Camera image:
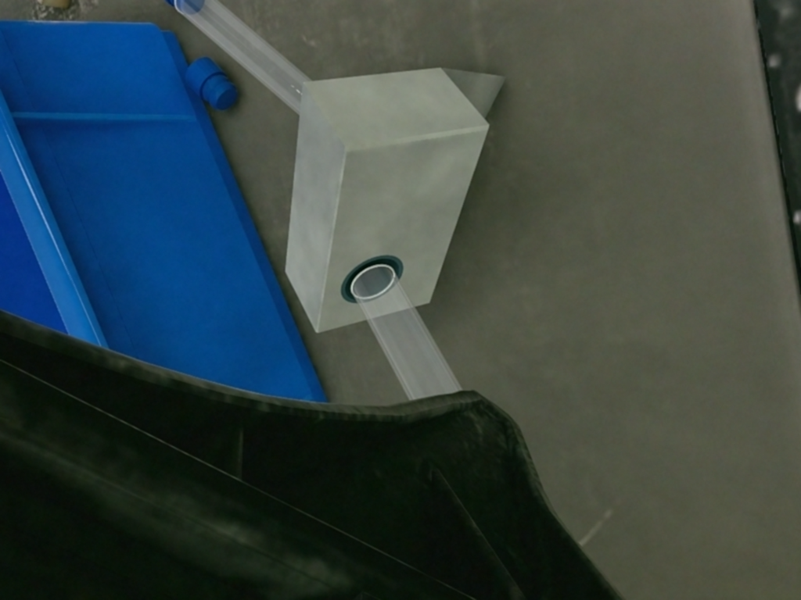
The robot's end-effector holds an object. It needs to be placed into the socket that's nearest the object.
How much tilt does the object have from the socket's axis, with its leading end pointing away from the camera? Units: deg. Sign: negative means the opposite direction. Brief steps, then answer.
If it were straight, the object would be seen about 56° from end-on
It's seen about 53° from end-on
Its tail end leans 56 - 53 = 3° towards the camera, so its leading end points away from the camera
Answer: 3
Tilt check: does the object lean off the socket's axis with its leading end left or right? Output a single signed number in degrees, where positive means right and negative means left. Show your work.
Leading end at (372, 281)
30 mm back along its center line: (423, 372)
If it were straight, that would be at (427, 373)
The difference has a component of 2.8 px left
At about 4.31 px/mm, that's 2.8 / 4.31 = 0.6 mm
Its tail end leans asin(0.6 / 30) = 1° that way, so its leading end points right
Answer: 1
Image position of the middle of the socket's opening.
(372, 279)
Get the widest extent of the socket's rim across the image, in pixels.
59
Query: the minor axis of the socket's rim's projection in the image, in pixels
33
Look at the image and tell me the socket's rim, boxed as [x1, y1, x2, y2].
[345, 258, 399, 300]
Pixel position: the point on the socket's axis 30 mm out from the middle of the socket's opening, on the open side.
(426, 371)
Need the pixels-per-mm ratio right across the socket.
3.9
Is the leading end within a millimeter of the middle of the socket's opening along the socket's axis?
yes
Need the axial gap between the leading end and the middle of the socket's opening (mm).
0.8
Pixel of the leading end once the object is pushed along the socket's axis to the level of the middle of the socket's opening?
(371, 279)
